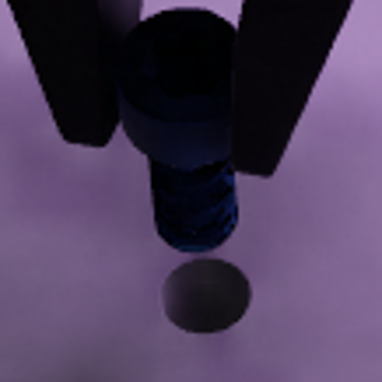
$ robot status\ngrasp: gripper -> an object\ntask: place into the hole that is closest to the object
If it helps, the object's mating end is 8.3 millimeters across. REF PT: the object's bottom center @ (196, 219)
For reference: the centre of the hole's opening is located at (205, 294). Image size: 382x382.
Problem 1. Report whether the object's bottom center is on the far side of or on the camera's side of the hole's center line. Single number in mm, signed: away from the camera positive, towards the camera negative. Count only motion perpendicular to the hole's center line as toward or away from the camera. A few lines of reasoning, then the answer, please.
Bottom at (196, 219), hole at (205, 294)
Gap along the axis ≈ 13.3 mm
Pushed straight in, it lands at (204, 294)
Its miss has a component of 0.2 px away from the camera
Scale that way ≈ 8.2 px/mm
Offset = 0.2 / 8.2 = 0.0 mm
Answer: 0.0
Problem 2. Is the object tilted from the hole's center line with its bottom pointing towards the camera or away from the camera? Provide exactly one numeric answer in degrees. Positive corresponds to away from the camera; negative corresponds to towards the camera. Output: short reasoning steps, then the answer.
If it were straight, the object would be seen about 35° from end-on
It's seen about 30° from end-on
Its upper end leans 35 - 30 = 5° towards the camera, so its bottom points away from the camera
Answer: +5
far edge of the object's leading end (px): (193, 183)
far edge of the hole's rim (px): (201, 258)
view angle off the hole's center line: 34°
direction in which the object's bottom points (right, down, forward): [0.00, 0.52, 0.86]
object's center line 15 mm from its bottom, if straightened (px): (187, 129)
